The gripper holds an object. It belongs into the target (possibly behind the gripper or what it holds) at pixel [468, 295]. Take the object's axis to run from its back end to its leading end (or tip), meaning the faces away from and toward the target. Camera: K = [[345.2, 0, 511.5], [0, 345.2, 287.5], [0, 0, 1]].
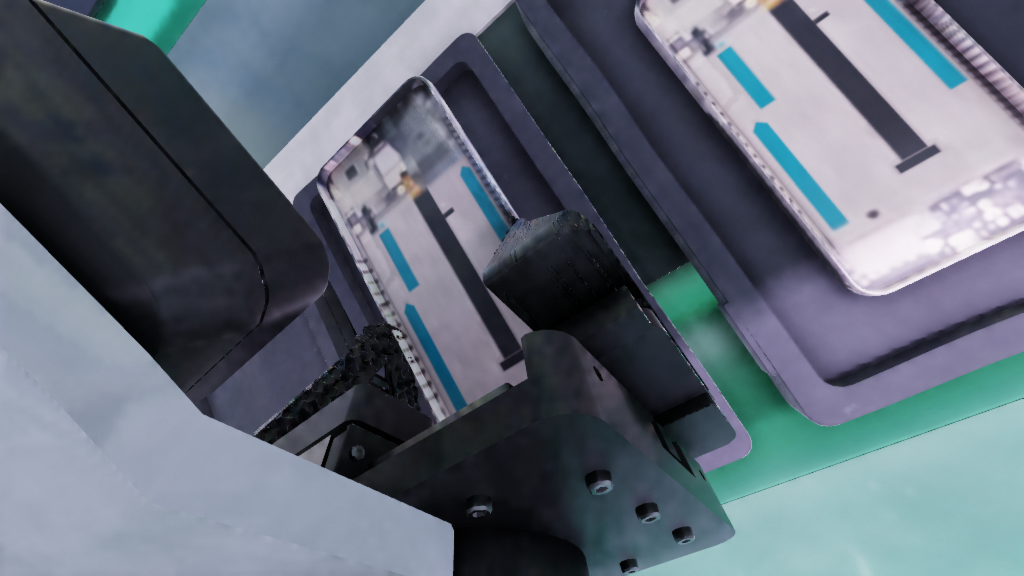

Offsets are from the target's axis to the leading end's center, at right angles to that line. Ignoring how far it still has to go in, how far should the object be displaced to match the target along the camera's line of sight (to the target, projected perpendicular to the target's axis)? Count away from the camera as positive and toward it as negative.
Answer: +11.1 mm

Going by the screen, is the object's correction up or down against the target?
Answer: The correction is down on the screen.
